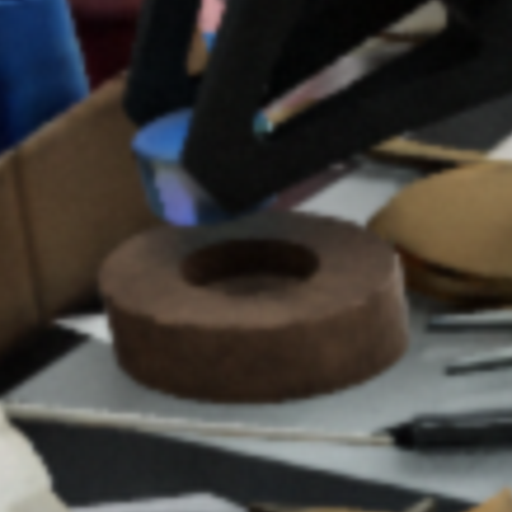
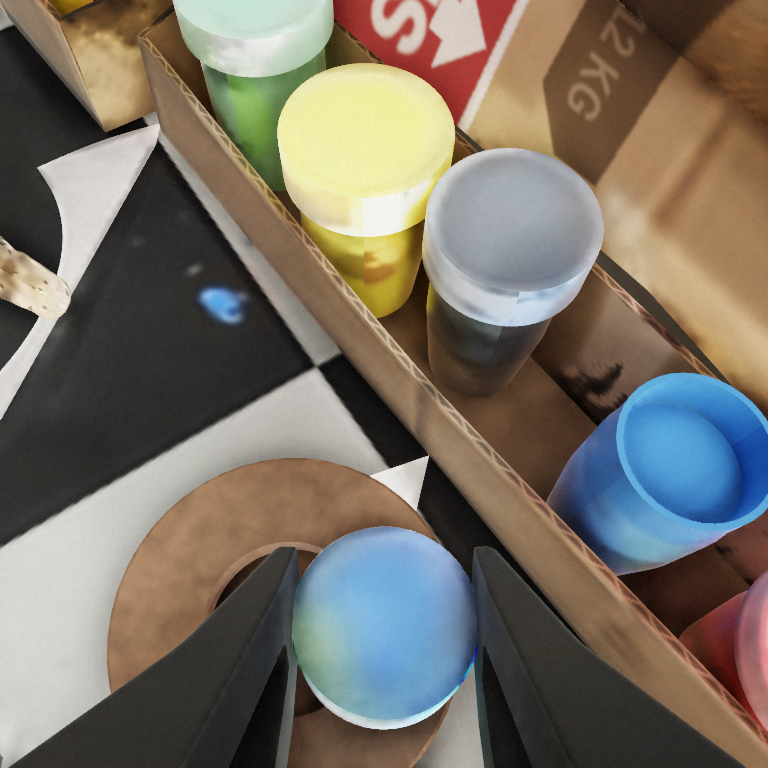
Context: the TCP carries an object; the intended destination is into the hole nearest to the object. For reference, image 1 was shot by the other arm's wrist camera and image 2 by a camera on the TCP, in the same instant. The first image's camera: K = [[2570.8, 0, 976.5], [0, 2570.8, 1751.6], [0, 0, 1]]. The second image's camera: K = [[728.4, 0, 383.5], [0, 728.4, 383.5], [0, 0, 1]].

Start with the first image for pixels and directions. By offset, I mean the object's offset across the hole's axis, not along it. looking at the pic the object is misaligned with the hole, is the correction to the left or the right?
to the right

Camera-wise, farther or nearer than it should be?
Farther

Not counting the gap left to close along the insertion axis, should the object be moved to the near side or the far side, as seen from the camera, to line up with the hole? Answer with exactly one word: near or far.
near

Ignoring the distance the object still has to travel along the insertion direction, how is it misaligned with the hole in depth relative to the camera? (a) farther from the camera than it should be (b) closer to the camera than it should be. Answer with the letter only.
a

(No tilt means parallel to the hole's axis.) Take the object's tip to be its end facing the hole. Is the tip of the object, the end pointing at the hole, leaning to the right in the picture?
Yes

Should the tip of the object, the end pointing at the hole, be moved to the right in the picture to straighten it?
No

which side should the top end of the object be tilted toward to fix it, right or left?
right
